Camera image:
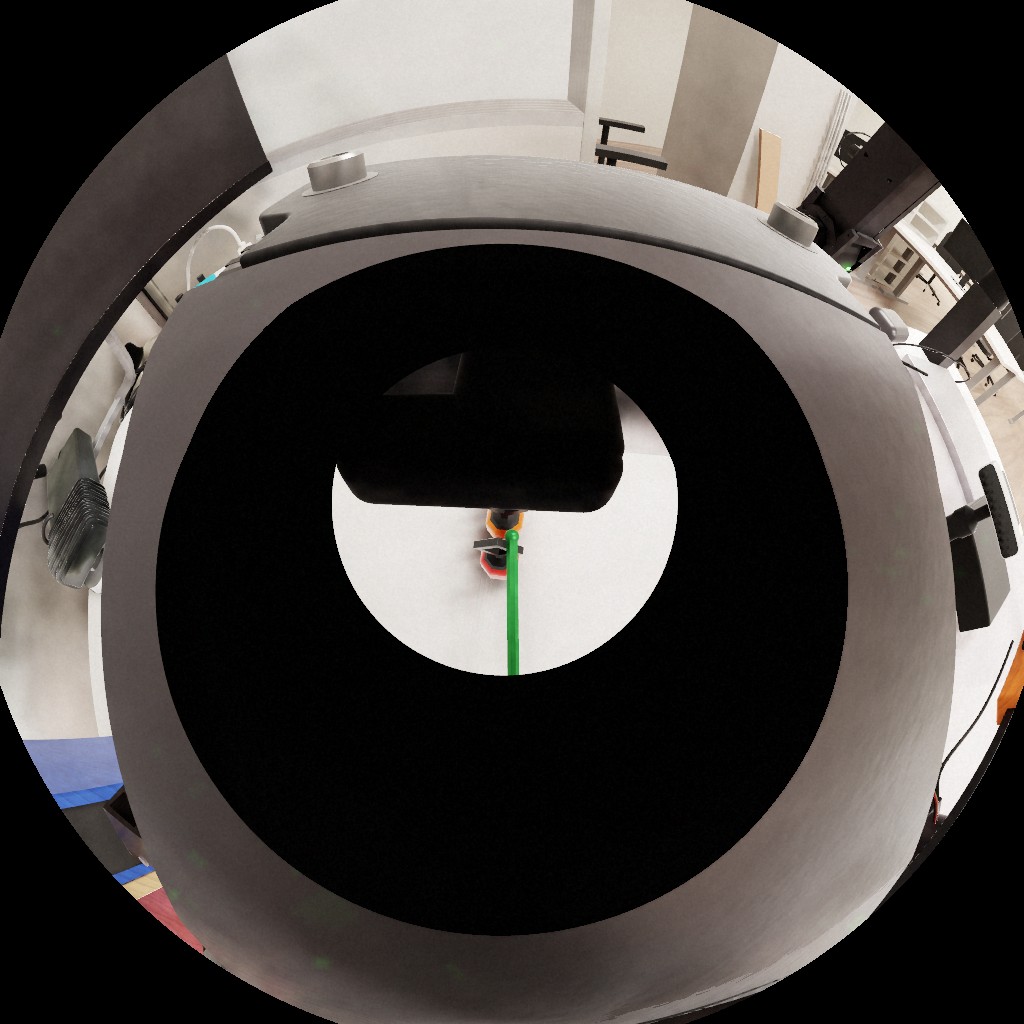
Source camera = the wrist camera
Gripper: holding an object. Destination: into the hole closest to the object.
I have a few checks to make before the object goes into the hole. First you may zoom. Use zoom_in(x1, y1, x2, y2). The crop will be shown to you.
zoom_in(420, 480, 570, 630)
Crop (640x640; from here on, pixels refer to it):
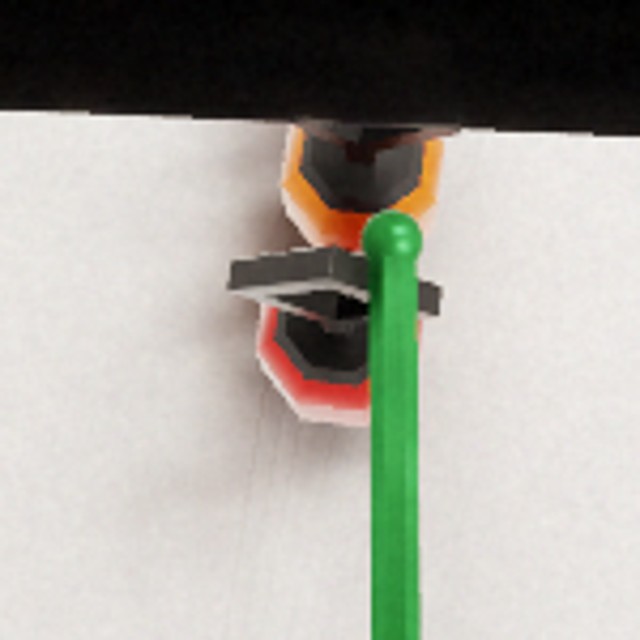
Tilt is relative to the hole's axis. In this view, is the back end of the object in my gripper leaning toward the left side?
No
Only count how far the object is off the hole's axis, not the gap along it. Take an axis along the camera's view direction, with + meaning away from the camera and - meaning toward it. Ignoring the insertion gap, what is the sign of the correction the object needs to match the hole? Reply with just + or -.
+
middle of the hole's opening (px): [358, 122]
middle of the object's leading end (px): [392, 210]
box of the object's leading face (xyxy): [363, 202, 420, 218]
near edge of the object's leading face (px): [393, 202]
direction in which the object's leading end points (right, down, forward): [-0.01, -0.95, 0.32]
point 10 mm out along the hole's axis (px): [343, 226]
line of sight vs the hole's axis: 70°
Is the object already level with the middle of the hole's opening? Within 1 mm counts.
no
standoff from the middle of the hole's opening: 10.0 mm
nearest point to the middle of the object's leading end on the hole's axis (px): [343, 226]
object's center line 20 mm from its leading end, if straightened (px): [362, 441]
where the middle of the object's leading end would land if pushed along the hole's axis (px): [406, 101]
